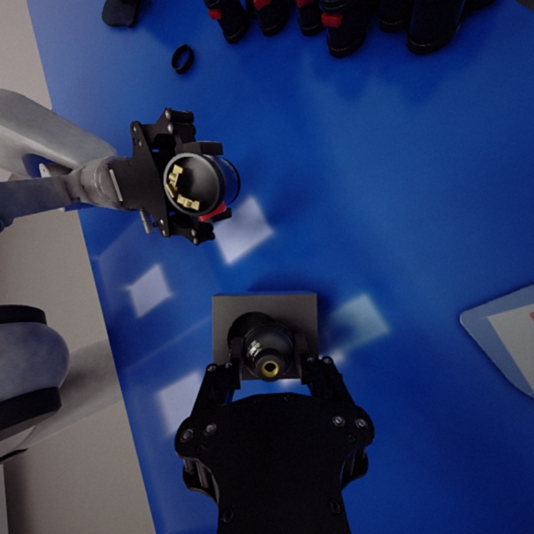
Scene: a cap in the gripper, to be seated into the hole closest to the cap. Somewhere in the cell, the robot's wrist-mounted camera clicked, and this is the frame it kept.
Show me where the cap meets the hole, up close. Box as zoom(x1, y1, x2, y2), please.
zoom(200, 260, 340, 400)
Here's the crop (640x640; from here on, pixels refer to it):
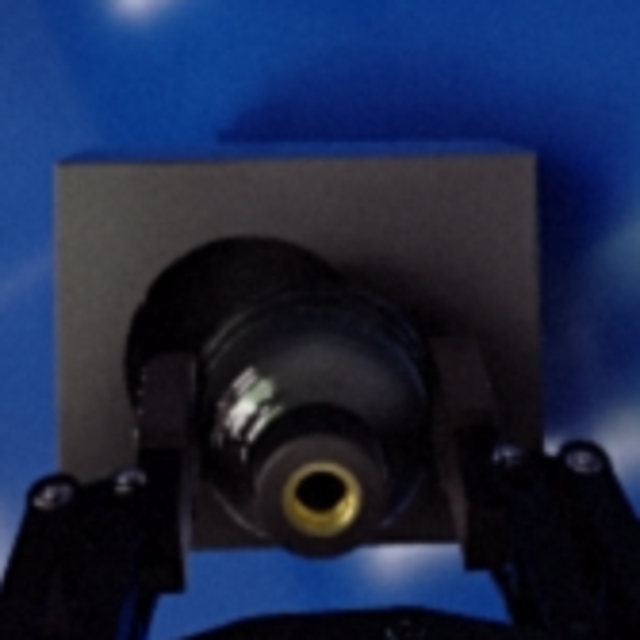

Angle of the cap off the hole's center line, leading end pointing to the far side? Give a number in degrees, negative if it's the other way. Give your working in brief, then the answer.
If it were straight, the cap would be seen about 18° from end-on
It's seen about 27° from end-on
Its back end leans 27 - 18 = 9° to the far side, so its leading end points to the near side
Final answer: -9

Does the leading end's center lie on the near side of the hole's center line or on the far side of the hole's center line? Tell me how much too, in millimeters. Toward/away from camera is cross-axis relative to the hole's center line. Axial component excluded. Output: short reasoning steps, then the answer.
Leading end at [312, 393], hole at [249, 361]
Gap along the axis ≈ 4.2 mm
Pushed straight in, it lands at [311, 385]
Its miss has a component of 23.1 px to the far side
Scale that way ≈ 5.69 px/mm
Offset = 23.1 / 5.69 = 4.1 mm
Final answer: far side, 4.1 mm
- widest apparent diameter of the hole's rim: 253 px
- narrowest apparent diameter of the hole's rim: 248 px
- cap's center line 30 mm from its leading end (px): [321, 494]
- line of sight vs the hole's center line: 16°
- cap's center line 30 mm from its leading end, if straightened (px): [318, 461]
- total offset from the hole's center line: 11.8 mm
